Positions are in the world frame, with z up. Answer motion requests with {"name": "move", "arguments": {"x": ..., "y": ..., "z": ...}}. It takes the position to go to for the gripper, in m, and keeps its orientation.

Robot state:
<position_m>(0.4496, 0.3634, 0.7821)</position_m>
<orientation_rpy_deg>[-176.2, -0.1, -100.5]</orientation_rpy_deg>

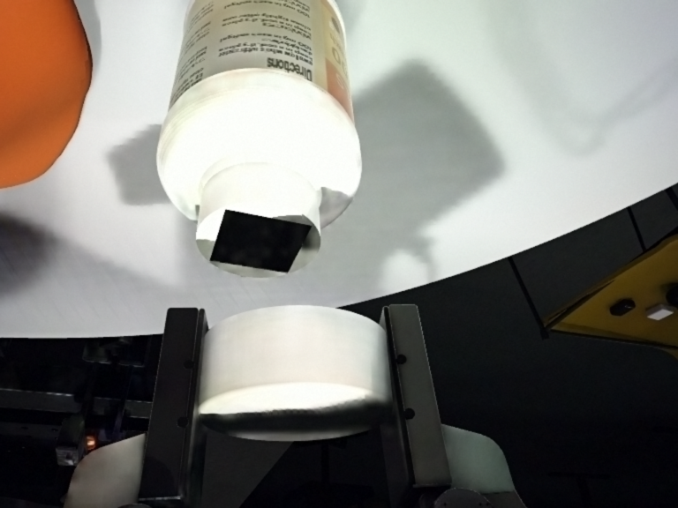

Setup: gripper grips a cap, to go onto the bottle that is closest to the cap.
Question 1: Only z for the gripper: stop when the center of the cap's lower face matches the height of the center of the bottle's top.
{"name": "move", "arguments": {"x": 0.4496, "y": 0.3634, "z": 0.7524}}
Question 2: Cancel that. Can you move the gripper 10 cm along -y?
{"name": "move", "arguments": {"x": 0.4496, "y": 0.2634, "z": 0.7821}}
